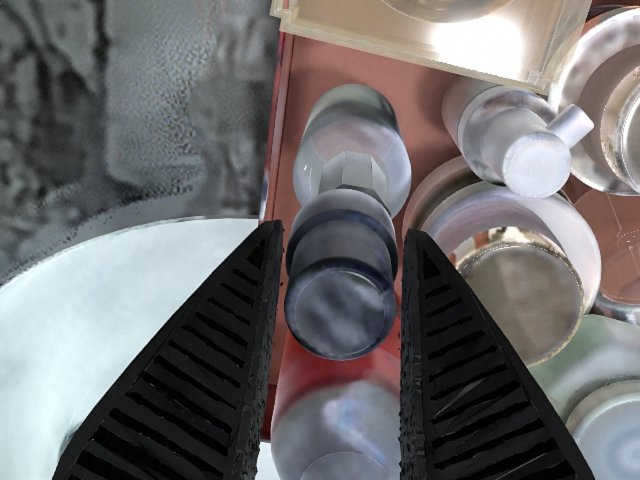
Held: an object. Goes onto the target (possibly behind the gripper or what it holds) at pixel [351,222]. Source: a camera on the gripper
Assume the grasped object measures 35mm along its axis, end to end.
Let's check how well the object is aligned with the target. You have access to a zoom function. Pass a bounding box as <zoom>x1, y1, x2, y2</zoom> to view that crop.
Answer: <zoom>210, 110, 450, 350</zoom>
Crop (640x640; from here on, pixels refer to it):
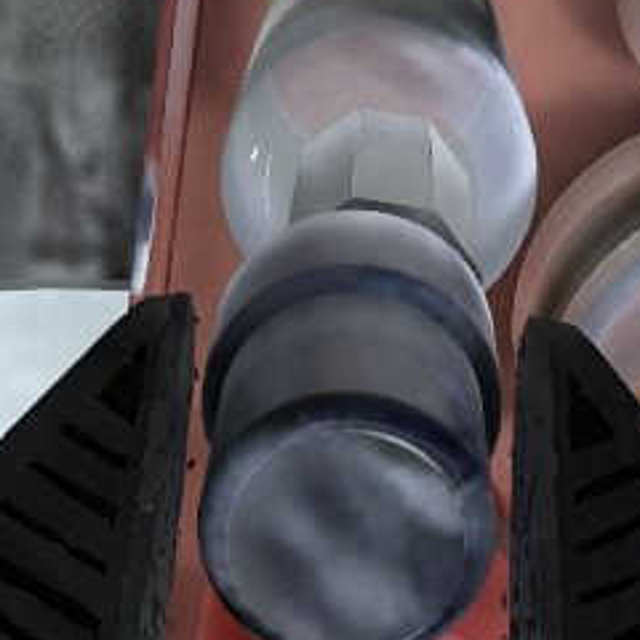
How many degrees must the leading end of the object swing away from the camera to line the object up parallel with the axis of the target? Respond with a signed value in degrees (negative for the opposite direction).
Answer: 1
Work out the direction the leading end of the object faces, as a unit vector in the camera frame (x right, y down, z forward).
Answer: [0.04, -0.34, 0.94]
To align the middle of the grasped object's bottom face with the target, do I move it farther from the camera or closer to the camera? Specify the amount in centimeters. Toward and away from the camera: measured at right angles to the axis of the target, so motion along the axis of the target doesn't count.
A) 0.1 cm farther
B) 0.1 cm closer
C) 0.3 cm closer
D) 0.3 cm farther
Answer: C
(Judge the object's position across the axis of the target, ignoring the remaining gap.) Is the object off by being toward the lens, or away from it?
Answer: Away from the lens, 3 mm.
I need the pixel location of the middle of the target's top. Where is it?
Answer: (376, 299)
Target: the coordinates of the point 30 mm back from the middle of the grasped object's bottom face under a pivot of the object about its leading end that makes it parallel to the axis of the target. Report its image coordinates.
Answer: (346, 503)
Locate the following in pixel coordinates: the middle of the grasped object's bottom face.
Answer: (353, 344)
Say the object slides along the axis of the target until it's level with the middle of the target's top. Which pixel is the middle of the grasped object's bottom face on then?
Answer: (354, 332)
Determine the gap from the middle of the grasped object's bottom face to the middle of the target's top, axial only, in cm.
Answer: 0.3 cm
